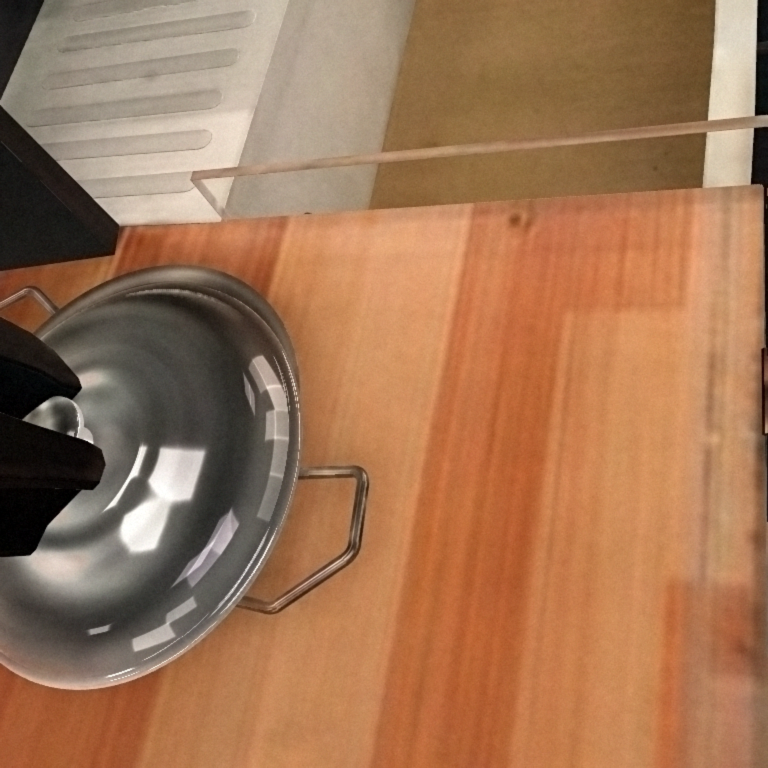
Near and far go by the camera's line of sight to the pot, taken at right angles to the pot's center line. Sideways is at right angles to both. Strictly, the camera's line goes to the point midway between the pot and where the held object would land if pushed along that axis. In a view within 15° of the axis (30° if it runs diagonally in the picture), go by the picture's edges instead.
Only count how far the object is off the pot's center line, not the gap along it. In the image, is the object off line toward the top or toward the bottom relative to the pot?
Toward the bottom
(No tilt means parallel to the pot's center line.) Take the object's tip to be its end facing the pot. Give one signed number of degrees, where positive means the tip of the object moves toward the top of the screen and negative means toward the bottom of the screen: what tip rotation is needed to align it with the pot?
-3
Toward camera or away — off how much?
17.5 mm toward the camera.
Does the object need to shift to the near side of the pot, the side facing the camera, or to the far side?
far
